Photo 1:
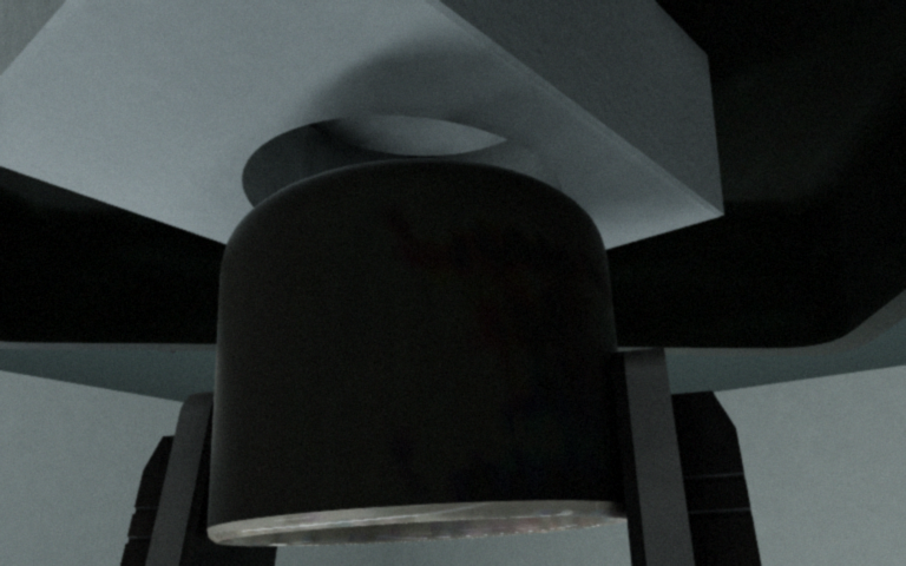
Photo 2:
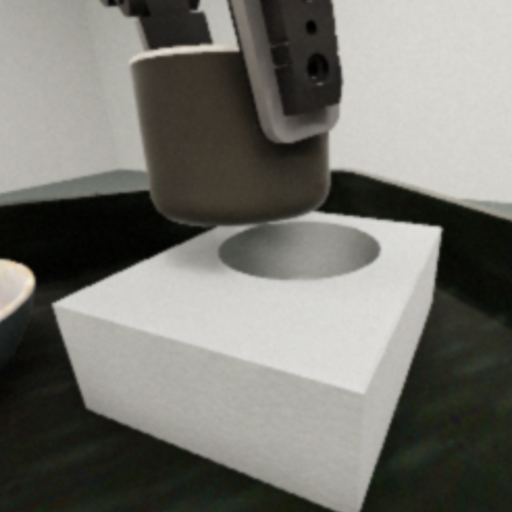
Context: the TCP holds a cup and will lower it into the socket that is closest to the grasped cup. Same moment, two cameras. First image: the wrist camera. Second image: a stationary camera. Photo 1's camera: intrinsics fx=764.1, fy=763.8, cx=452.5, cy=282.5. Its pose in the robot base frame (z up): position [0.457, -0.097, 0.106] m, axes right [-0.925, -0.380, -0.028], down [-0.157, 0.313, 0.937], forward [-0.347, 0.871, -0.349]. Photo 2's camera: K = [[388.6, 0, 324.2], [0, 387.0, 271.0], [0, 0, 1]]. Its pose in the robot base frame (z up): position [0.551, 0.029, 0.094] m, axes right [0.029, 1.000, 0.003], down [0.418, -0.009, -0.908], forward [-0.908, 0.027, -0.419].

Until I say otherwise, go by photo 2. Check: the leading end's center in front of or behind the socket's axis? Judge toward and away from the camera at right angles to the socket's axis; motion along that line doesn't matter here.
In front
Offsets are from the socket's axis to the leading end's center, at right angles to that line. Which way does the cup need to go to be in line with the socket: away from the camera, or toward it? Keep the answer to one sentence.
It needs to go away from the camera.
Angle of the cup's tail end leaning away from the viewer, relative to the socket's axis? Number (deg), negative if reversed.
4
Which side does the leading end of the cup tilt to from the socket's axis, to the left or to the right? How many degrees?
Right, 1°
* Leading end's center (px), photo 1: (415, 234)
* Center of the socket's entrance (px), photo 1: (404, 202)
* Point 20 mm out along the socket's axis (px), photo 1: (398, 305)
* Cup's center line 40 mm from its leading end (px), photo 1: (426, 500)
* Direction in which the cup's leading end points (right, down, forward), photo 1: [-0.05, -0.94, 0.35]
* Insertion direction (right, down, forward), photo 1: [0.03, -0.94, 0.35]
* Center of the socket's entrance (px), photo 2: (300, 245)
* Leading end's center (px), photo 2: (246, 210)
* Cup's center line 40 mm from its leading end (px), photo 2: (232, 78)
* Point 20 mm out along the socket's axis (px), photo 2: (299, 190)
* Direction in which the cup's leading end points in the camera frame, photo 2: [0.03, 0.94, 0.35]
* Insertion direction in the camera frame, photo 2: [0.00, 0.91, 0.42]
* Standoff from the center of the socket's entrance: 14.3 mm
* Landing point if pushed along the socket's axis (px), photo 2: (249, 249)
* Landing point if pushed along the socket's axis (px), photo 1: (419, 154)
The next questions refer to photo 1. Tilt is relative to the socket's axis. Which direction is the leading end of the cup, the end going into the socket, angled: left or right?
left
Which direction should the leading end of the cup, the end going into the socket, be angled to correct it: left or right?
right
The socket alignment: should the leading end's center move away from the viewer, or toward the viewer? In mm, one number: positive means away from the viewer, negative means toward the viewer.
18.1
